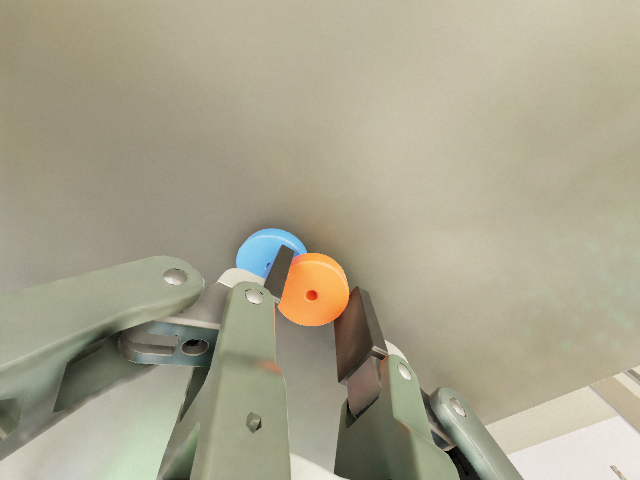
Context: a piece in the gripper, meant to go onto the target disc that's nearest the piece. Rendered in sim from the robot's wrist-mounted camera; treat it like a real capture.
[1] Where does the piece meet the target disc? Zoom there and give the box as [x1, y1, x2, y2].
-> [140, 140, 380, 380]
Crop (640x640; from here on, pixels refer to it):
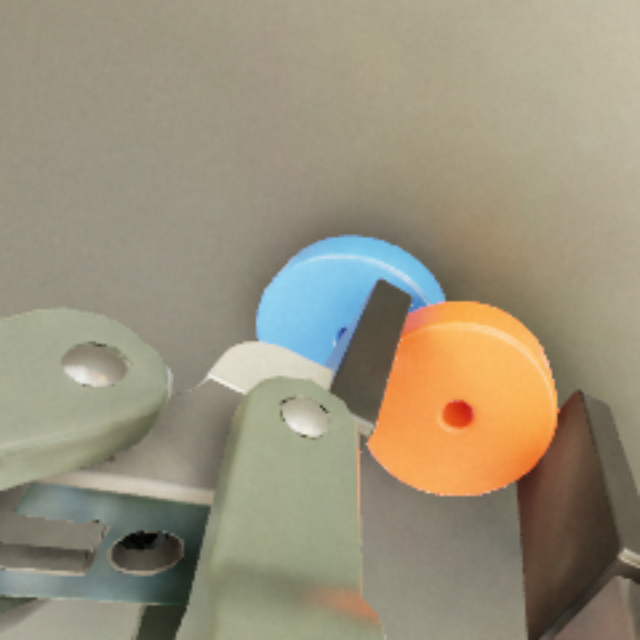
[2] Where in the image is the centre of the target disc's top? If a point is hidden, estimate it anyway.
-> (350, 341)
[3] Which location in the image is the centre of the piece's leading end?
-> (458, 385)
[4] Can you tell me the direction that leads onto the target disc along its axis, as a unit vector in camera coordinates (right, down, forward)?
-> [0.02, -0.40, 0.91]
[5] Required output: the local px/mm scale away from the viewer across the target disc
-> 4.6
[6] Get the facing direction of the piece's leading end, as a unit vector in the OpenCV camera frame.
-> [-0.01, -0.36, 0.93]
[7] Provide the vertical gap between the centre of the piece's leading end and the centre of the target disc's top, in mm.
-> 2.0 mm
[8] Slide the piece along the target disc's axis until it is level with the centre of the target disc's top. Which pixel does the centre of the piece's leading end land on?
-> (459, 378)
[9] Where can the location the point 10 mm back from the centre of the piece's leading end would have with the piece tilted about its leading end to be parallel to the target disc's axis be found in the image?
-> (455, 419)
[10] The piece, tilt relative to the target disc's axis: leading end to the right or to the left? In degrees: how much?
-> Left, 1°
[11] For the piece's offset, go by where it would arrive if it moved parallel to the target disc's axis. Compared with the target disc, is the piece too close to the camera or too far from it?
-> Too far
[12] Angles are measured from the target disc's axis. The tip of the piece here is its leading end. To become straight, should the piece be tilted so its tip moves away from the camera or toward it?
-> It should be tilted so its tip moves toward the camera.
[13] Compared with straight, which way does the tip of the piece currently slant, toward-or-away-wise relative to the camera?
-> Away from the camera
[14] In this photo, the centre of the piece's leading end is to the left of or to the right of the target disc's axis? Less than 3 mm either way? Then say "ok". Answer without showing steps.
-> Right
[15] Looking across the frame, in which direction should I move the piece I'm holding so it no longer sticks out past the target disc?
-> To the left.
